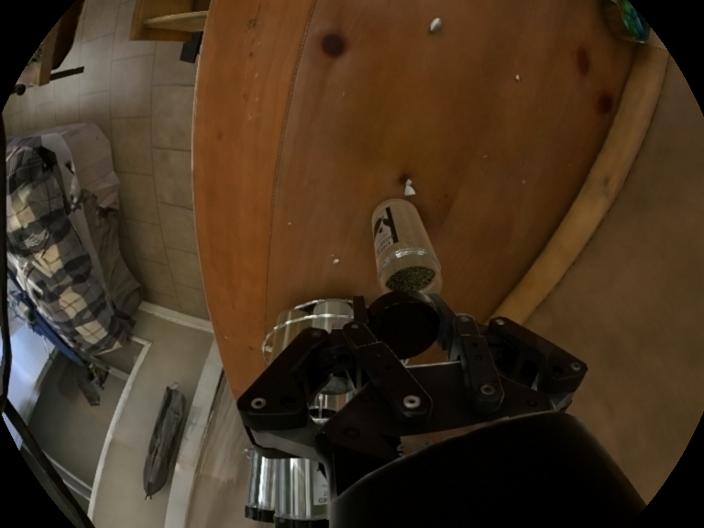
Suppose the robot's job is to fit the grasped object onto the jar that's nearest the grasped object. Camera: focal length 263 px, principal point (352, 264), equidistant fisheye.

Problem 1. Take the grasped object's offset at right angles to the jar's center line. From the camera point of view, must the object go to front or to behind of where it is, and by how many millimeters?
To front, 6.3 mm

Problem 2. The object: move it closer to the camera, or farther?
Closer

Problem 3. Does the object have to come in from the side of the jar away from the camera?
Yes

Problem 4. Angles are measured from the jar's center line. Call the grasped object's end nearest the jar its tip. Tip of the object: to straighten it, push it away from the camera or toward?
Toward

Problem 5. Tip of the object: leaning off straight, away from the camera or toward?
Away

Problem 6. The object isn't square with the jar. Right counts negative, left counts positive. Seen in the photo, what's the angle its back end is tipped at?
-6°

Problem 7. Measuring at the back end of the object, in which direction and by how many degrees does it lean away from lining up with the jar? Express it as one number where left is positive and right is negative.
-6°

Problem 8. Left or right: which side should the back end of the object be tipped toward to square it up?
Left

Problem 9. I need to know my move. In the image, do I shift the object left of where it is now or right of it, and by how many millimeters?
Right of it, 11.8 mm

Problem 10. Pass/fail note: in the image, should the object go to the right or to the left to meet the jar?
To the right

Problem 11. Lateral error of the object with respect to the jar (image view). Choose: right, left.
Left
